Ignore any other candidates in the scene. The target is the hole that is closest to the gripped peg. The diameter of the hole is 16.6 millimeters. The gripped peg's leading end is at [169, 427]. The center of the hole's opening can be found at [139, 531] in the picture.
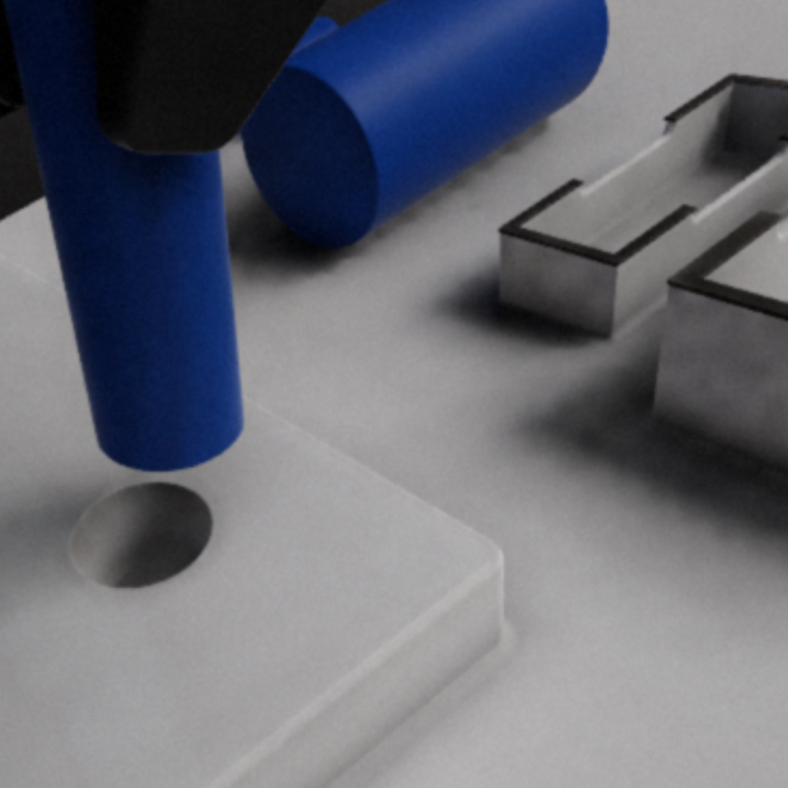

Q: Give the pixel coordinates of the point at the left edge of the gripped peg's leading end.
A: [97, 444]
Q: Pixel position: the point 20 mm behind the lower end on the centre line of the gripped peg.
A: [144, 262]
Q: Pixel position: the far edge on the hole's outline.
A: [127, 486]
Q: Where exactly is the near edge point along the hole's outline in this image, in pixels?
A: [153, 583]
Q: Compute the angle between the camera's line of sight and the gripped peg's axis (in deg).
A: 54
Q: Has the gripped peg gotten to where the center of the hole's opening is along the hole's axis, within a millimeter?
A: no
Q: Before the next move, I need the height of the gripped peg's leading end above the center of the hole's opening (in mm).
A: 12
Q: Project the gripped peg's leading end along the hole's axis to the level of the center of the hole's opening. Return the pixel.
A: [192, 508]
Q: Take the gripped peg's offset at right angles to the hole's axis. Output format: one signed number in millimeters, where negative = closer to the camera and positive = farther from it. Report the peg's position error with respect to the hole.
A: 1
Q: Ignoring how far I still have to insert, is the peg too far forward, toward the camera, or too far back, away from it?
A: It's too far back.
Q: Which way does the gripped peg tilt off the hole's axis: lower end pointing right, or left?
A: left
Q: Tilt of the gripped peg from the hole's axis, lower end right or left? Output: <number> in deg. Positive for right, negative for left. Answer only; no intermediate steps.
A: -6
